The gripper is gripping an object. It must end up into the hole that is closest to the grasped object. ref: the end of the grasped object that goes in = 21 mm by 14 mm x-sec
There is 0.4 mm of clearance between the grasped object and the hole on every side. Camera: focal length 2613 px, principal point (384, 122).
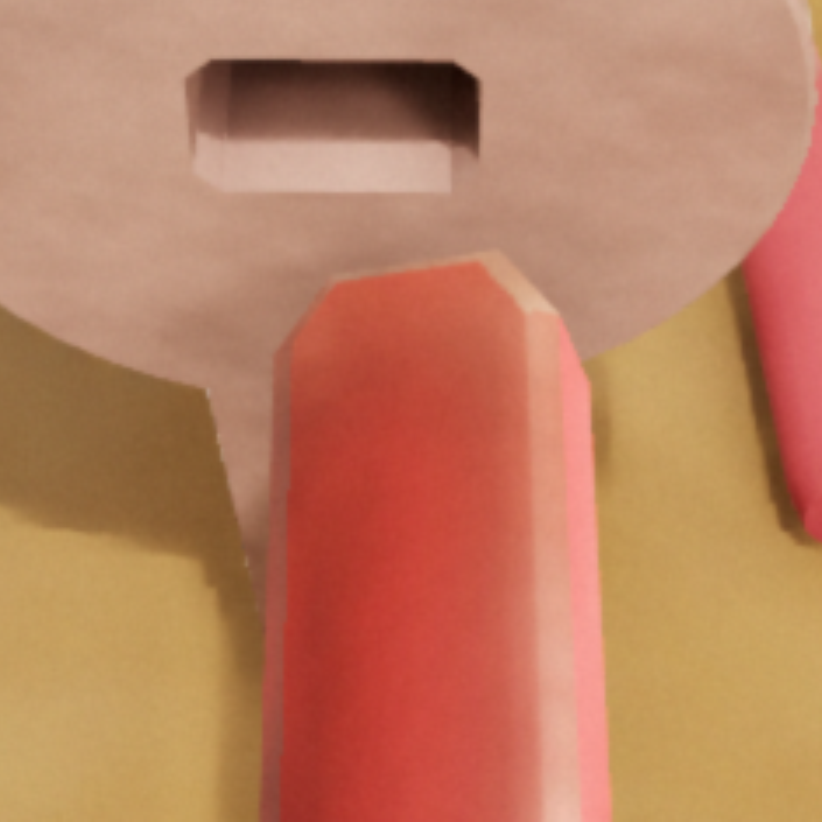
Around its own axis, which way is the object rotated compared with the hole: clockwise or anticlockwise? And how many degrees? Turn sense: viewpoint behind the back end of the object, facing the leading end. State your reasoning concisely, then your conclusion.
Across its leading end, its midline runs from (338, 311) to (529, 284)
Matched to the hole, that would run from (334, 297) to (531, 298)
So it's rolled about 15° anticlockwise
So: 15° anticlockwise
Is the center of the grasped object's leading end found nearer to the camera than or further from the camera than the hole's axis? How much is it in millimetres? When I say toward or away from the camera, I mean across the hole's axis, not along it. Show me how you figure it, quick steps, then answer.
Leading end at (432, 297), hole at (334, 127)
Gap along the axis ≈ 12.0 mm
Pushed straight in, it lands at (433, 173)
Its miss has a component of 43.3 px further from the camera
Scale that way ≈ 8.75 px/mm
Offset = 43.3 / 8.75 = 4.9 mm
So: 4.9 mm further
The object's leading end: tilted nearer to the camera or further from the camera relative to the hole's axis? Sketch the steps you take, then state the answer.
Leading end at (432, 297)
30 mm back along its center line: (433, 681)
If it were straight, that would be at (431, 660)
The difference has a component of 22.9 px further from the camera
At about 7.77 px/mm, that's 22.9 / 7.77 = 2.9 mm
Its back end leans asin(2.9 / 30) = 6° that way, so its leading end points nearer to the camera
So: nearer
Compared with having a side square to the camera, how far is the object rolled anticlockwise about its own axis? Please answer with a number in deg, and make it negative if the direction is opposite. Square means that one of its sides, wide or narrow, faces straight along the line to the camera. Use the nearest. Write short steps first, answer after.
Across its leading end, its midline runs from (338, 311) to (529, 284)
Square to the camera, that would run from (334, 297) to (531, 297)
So it's rolled about 15° anticlockwise
So: 15
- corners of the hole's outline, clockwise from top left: (182, 59), (482, 61), (477, 193), (194, 190)
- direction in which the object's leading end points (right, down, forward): [0.01, -0.81, 0.59]
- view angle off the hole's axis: 48°
